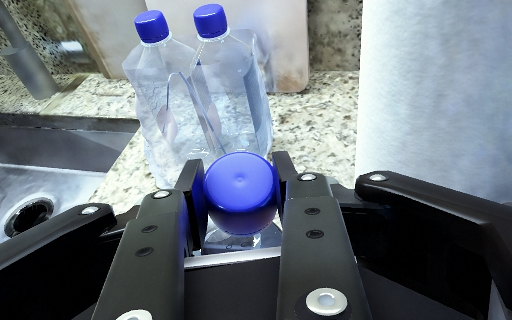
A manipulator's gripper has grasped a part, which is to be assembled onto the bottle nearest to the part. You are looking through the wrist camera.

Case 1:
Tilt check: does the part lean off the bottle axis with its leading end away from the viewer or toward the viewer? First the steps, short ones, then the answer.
If it were straight, the part would be seen about 39° from end-on
It's seen about 27° from end-on
Its tail end leans 39 - 27 = 12° toward the viewer, so its leading end points away from the viewer
Answer: Away
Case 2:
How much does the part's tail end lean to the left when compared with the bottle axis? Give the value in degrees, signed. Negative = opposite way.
-4
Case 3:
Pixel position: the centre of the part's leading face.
[243, 206]
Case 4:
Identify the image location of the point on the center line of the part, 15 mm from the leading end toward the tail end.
[241, 188]
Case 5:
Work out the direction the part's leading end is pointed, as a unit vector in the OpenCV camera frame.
[0.03, 0.57, 0.82]
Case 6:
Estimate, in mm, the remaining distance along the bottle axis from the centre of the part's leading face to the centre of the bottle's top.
5.3 mm
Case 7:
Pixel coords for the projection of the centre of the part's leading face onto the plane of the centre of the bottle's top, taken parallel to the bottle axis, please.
[245, 213]
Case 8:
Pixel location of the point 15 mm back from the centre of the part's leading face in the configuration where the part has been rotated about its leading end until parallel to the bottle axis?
[236, 183]
